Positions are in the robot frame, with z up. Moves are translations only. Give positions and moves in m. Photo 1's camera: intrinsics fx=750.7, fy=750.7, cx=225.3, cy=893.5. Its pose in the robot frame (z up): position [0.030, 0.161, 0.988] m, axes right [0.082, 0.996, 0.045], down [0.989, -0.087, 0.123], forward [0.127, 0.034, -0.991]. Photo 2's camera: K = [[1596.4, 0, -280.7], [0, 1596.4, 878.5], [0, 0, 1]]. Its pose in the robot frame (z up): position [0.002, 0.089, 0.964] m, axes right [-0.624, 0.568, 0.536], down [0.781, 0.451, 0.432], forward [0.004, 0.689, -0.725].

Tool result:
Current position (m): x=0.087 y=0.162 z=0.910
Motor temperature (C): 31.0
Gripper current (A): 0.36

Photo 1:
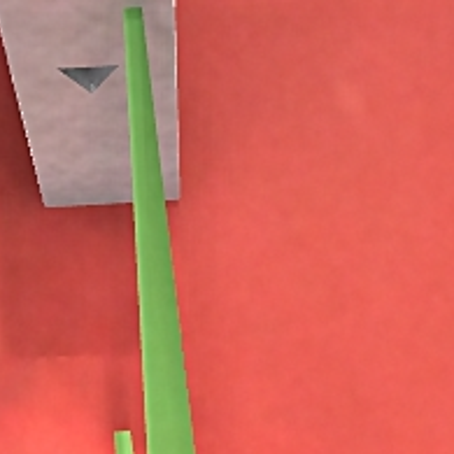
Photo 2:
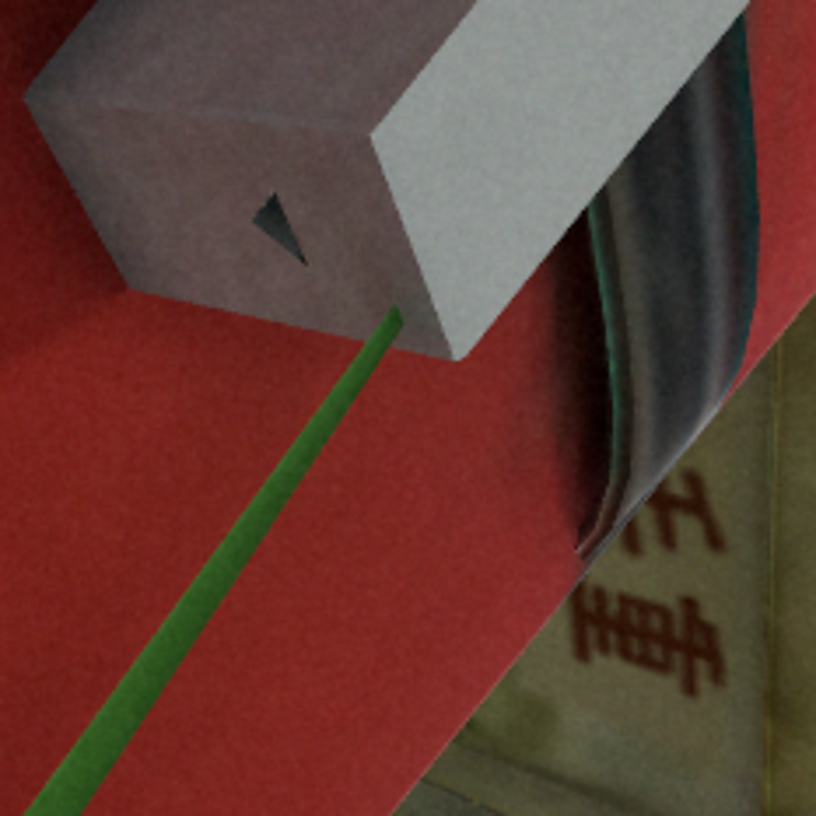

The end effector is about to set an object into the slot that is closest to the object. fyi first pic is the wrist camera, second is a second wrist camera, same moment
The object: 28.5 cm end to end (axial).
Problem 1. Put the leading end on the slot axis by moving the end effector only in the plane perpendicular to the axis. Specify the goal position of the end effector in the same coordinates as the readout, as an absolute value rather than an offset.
x=0.087 y=0.157 z=0.902
